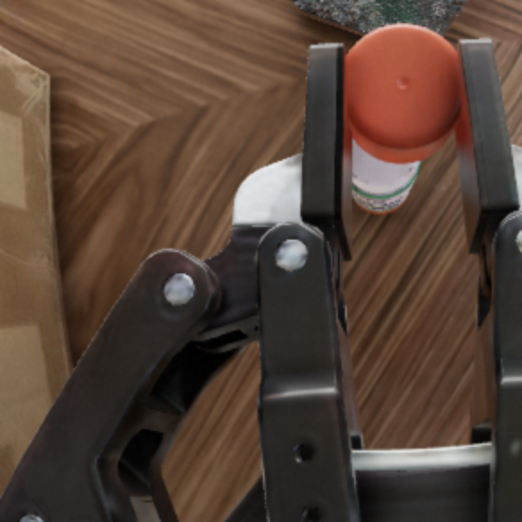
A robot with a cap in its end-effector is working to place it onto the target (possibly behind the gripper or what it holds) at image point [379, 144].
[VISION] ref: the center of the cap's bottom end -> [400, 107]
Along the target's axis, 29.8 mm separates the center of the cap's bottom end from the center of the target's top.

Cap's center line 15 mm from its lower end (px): [402, 91]
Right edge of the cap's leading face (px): [457, 107]
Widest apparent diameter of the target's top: 84 px
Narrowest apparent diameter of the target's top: 81 px
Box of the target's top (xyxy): [337, 104, 420, 186]
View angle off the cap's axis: 13°
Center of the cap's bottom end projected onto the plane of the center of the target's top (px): [397, 133]
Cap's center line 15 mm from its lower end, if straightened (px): [403, 90]
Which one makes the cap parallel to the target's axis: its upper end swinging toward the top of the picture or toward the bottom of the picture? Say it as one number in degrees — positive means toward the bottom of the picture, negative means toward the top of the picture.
-1
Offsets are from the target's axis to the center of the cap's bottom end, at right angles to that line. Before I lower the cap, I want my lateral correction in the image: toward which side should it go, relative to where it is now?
The left.
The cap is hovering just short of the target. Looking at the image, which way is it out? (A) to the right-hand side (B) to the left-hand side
A
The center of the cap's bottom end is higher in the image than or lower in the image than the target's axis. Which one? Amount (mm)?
3.1 mm higher
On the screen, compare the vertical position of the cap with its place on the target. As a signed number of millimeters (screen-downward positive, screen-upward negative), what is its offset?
-3.1 mm
